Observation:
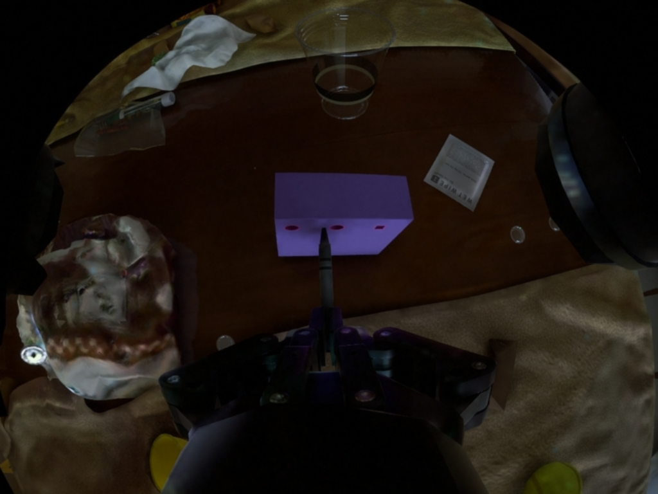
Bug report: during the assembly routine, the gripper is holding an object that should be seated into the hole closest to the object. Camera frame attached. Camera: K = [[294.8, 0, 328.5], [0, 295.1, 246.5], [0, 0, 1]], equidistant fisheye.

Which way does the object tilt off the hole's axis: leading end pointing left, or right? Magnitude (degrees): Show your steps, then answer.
Leading end at (323, 227)
50 mm back along its center line: (327, 302)
If it were straight, that would be at (328, 301)
The difference has a component of 0.9 px left
At about 1.58 px/mm, that's 0.9 / 1.58 = 0.6 mm
Its rear end leans asin(0.6 / 50) = 1° that way, so its leading end points right
So: 1° right

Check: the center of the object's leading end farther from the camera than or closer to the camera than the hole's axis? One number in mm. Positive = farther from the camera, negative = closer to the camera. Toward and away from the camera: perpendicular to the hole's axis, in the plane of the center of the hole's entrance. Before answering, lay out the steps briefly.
Leading end at (323, 227), hole at (336, 227)
Gap along the axis ≈ 0.2 mm
Pushed straight in, it lands at (323, 227)
Its miss has a component of 1.3 px closer to the camera
Scale that way ≈ 0.53 px/mm
Offset = 1.3 / 0.53 = 2.5 mm
So: -2.5

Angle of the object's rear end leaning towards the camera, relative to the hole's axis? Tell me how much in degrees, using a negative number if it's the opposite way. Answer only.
-1
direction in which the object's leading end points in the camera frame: [-0.05, -0.96, 0.27]
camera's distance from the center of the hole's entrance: 20.1 cm
